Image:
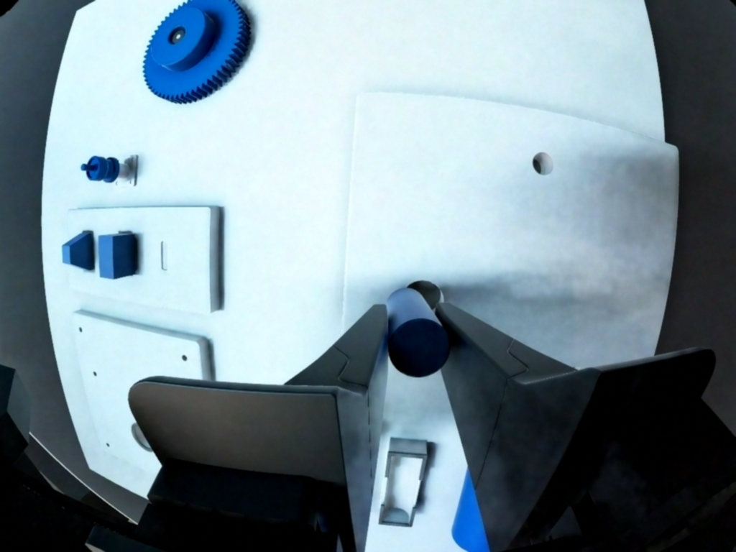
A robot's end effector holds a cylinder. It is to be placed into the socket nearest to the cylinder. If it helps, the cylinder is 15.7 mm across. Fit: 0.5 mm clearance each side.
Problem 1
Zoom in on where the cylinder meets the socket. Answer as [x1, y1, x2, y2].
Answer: [360, 260, 480, 380]
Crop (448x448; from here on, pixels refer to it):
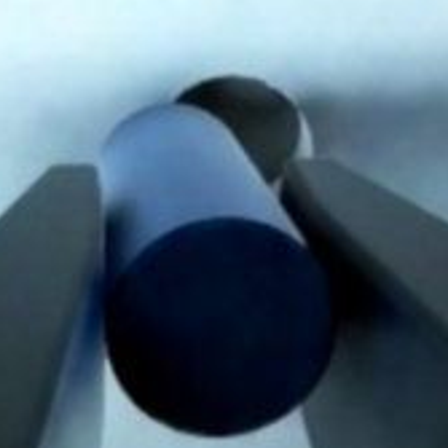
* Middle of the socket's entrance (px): (231, 156)
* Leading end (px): (169, 177)
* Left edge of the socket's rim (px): (150, 154)
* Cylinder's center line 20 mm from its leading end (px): (186, 225)
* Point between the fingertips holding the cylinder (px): (172, 220)
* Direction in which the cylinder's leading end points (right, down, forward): [0.03, -0.12, 0.99]
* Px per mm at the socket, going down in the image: 9.4
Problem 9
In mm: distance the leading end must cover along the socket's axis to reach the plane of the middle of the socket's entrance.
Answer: Hard to tell when looking along the axis: roughly 0 to 7 mm. A side view would settle it.
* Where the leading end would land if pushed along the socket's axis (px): (170, 174)
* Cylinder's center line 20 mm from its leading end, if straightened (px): (167, 233)
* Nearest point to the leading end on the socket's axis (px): (232, 159)
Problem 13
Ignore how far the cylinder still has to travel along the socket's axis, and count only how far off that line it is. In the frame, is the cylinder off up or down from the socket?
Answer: down
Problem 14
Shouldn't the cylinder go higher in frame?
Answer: Yes
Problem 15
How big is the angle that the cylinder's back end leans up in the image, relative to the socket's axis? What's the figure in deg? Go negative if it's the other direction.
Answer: 2
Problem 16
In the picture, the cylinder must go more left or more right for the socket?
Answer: More right
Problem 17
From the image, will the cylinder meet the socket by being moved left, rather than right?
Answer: No
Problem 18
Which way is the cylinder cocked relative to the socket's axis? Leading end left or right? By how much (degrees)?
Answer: 5° left
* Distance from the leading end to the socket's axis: 6.7 mm
